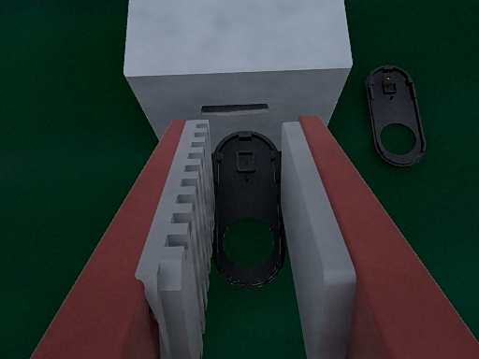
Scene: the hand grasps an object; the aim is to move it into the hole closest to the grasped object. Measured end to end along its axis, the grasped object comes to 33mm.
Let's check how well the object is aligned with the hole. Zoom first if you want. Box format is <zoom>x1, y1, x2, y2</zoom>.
<zoom>120, 70, 400, 350</zoom>
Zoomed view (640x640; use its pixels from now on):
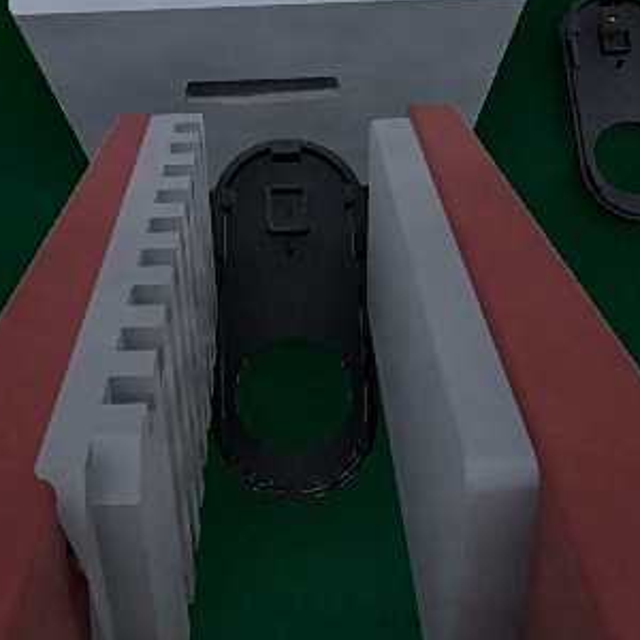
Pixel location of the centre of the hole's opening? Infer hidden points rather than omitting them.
(262, 91)
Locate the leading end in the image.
(285, 138)
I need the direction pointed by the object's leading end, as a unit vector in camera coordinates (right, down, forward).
[-0.02, -0.95, 0.31]
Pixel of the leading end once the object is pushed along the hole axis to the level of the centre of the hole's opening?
(283, 74)
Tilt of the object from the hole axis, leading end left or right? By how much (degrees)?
0°
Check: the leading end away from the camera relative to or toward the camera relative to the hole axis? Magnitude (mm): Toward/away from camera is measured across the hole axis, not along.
Toward, 3.4 mm
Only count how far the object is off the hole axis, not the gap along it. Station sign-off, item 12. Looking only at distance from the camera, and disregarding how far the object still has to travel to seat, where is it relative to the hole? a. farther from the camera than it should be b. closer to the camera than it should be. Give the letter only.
b
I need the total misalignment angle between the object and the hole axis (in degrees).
0°
